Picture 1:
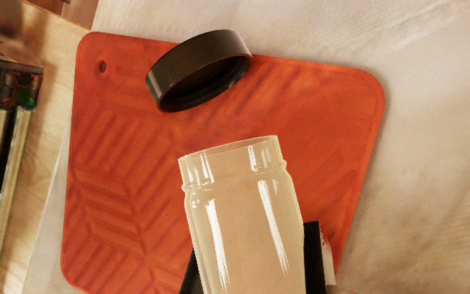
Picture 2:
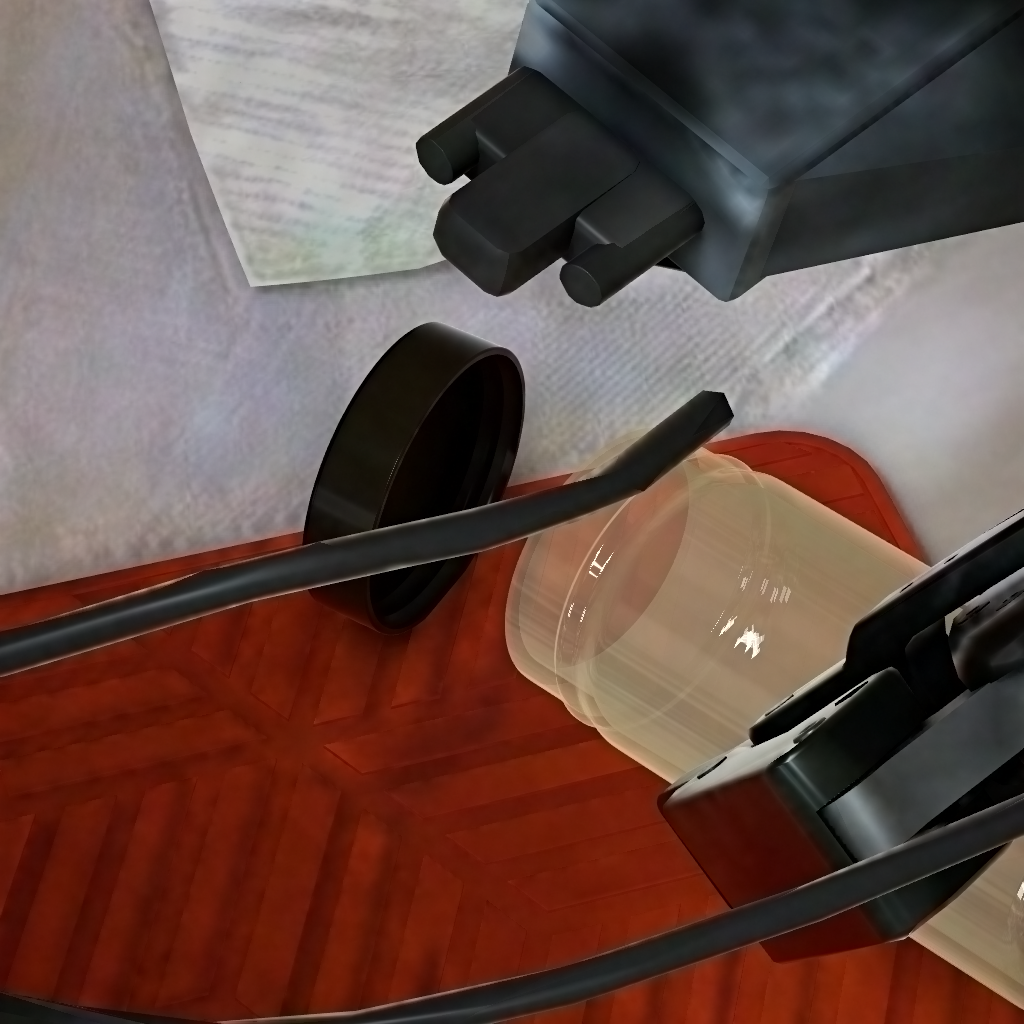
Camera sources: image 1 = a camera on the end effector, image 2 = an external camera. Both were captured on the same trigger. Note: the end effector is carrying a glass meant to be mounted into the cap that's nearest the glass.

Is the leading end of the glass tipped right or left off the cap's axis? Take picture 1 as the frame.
right
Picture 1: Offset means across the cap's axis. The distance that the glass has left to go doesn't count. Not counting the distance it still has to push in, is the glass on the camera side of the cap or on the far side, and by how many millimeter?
On the camera side, 3.2 mm.
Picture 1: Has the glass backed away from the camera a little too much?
No
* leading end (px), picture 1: (227, 148)
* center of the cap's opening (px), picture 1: (206, 86)
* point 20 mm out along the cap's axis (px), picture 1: (226, 124)
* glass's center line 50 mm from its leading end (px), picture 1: (254, 260)
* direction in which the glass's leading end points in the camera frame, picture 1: [-0.23, -0.97, 0.07]
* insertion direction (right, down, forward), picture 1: [-0.47, -0.88, 0.07]
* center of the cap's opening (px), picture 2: (447, 492)
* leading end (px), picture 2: (604, 556)
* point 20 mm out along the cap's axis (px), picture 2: (556, 540)
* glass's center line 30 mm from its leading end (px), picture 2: (750, 645)
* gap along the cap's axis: 30.3 mm
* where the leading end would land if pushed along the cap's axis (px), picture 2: (437, 483)
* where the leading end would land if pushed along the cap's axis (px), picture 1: (196, 89)
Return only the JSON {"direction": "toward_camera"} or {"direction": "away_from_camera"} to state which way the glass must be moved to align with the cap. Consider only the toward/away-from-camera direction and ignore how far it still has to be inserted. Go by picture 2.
{"direction": "away_from_camera"}
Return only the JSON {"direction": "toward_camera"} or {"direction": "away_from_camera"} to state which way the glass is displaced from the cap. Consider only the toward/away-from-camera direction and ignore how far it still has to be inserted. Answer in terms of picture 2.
{"direction": "toward_camera"}
